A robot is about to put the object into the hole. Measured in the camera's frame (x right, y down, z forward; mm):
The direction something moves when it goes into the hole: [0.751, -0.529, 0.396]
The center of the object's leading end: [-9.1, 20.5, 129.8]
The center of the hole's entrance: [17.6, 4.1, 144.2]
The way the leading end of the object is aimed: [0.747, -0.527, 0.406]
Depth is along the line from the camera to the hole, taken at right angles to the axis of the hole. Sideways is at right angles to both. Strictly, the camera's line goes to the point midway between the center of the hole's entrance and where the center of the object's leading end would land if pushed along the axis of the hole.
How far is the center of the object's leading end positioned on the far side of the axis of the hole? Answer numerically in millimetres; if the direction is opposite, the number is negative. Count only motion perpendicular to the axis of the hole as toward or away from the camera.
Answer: -1.1

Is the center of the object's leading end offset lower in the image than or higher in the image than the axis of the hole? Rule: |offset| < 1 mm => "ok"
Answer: higher

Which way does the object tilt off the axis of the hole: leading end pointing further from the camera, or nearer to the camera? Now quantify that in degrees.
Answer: further, 1°
